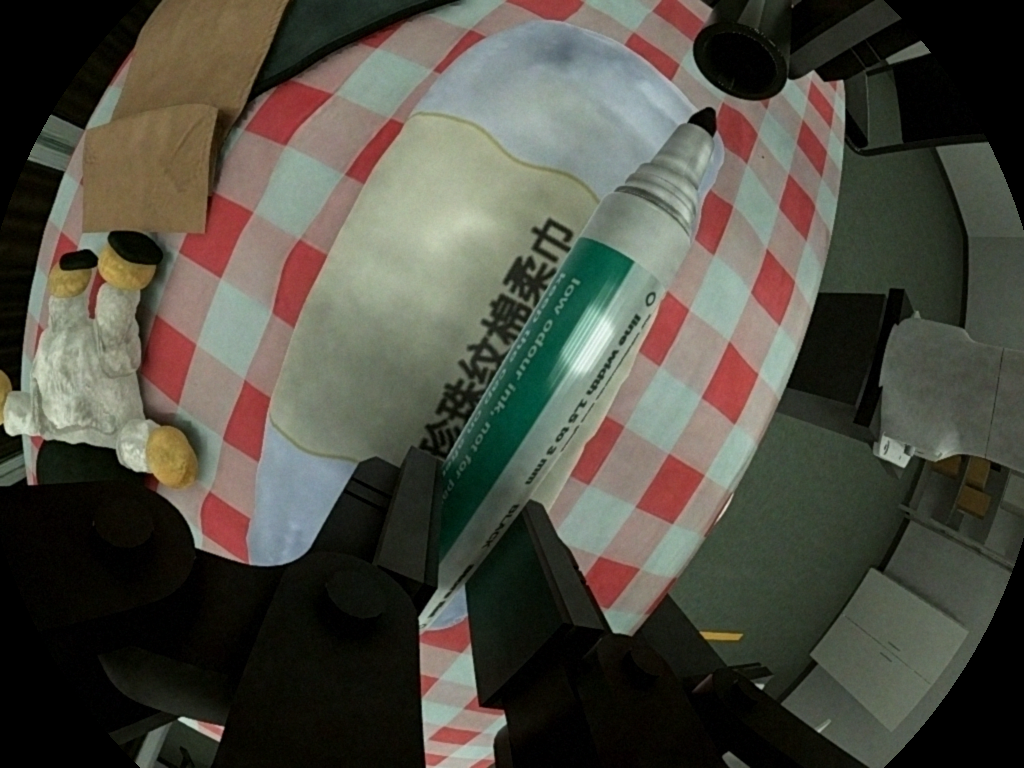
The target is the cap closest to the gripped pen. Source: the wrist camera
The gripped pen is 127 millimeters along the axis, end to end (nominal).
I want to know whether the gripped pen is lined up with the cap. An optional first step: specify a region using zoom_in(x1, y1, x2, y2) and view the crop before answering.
zoom_in(580, 20, 810, 250)
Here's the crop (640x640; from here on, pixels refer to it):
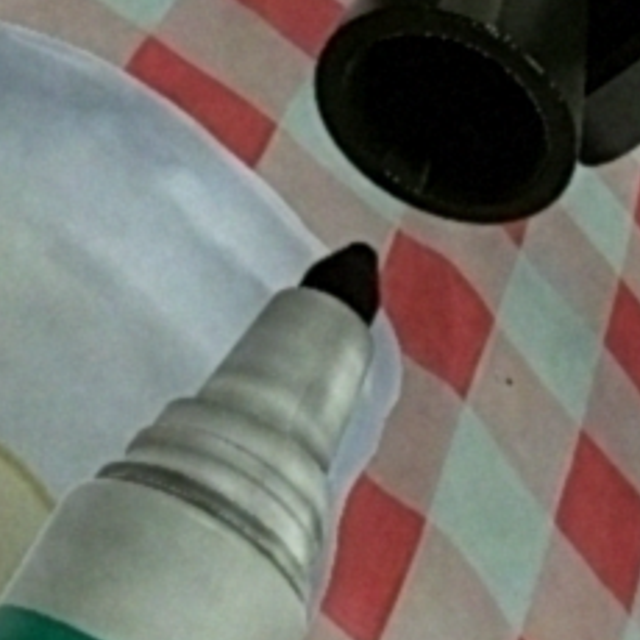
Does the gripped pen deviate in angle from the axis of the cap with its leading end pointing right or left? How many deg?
Right, 5.1°
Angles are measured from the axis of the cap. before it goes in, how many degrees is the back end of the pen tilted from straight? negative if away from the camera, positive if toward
-8.0°
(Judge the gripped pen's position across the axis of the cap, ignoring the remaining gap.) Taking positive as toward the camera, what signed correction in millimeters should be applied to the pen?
+9.7 mm
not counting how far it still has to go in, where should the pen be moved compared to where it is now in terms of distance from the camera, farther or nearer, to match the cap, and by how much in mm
nearer, 9.7 mm
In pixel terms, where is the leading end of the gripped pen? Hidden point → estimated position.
(365, 250)
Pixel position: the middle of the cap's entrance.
(443, 123)
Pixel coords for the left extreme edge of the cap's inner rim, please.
(342, 80)
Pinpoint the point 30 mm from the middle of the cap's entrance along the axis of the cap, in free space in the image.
(315, 460)
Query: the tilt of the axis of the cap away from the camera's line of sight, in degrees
34.4°
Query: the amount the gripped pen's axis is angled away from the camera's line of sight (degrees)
50.8°
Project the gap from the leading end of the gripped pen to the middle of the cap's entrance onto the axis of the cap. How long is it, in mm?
4.4 mm
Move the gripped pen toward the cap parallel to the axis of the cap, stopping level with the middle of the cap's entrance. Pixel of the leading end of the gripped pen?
(380, 212)
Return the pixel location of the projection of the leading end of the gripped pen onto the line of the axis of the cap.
(430, 160)
